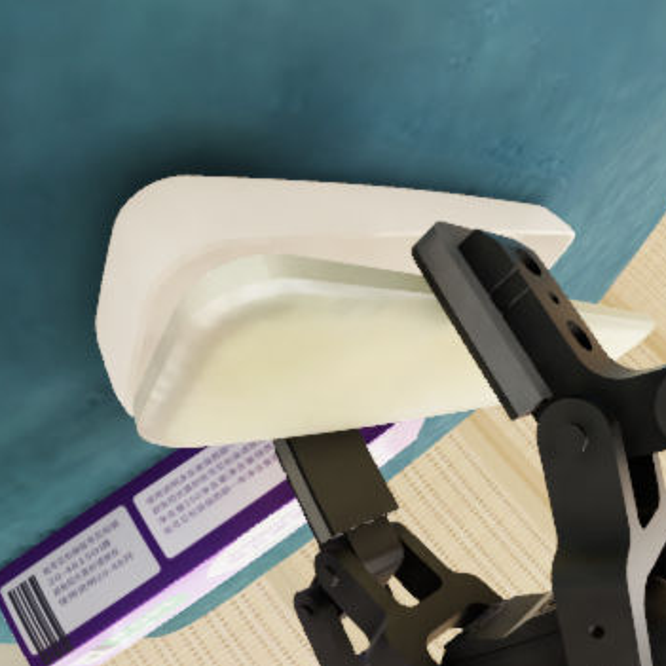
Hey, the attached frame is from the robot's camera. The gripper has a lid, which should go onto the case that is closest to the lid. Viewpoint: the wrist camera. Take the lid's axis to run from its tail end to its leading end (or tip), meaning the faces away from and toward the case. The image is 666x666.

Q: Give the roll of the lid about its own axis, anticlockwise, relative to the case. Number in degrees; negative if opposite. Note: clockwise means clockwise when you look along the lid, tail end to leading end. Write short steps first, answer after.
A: Across its leading end, its midline runs from (438, 399) to (565, 297)
Matched to the case, that would run from (441, 399) to (563, 296)
So it's rolled about 3° clockwise
Answer: -3
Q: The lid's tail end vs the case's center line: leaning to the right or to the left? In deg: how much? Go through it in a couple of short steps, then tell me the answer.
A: Leading end at (497, 352)
10 mm back along its center line: (513, 381)
If it were straight, that would be at (520, 377)
The difference has a component of 7.7 px to the left
At about 3.46 px/mm, that's 7.7 / 3.46 = 2.2 mm
Its tail end leans asin(2.2 / 10) = 13° that way, so its leading end points to the right
Answer: Left, 13°
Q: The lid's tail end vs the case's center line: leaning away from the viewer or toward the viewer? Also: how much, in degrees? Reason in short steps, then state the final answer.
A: If it were straight, the lid would be seen about 80° from end-on
It's seen about 73° from end-on
Its tail end leans 80 - 73 = 7° toward the viewer, so its leading end points away from the viewer
Answer: Toward, 7°
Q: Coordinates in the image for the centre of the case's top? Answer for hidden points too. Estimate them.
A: (438, 291)
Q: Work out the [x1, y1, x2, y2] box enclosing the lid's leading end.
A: [118, 233, 655, 428]
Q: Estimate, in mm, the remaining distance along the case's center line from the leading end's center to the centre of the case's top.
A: 26.5 mm
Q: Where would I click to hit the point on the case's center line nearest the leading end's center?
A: (497, 352)
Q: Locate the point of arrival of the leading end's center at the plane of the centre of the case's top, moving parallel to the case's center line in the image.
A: (438, 290)
